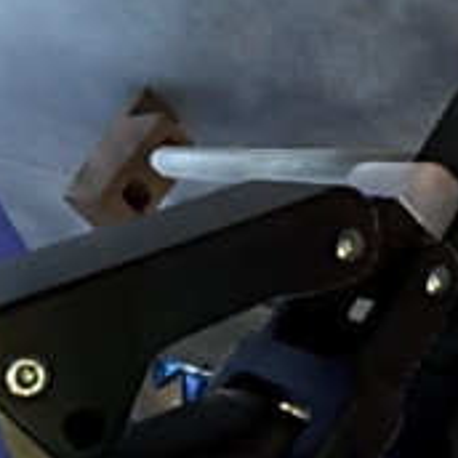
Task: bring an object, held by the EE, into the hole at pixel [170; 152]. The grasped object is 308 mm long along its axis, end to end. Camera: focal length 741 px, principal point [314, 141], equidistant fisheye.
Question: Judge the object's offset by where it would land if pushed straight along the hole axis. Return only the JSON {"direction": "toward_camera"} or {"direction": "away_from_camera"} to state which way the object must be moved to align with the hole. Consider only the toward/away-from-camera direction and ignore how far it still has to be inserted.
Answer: {"direction": "away_from_camera"}

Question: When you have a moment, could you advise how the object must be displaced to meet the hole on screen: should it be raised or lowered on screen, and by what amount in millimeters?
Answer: Raised, 4 mm

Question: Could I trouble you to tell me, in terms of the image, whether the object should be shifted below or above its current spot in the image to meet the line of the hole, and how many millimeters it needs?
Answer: Above, 4 mm

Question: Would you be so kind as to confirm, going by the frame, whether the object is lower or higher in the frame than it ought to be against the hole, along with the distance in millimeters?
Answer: Lower, 4 mm

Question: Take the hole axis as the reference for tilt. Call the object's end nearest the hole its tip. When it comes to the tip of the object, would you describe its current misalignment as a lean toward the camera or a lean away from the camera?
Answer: Away

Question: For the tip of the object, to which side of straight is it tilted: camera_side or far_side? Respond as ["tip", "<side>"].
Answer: ["tip", "far_side"]

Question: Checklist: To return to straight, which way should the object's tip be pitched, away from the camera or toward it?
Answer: The tip should be pitched 8° toward the camera.
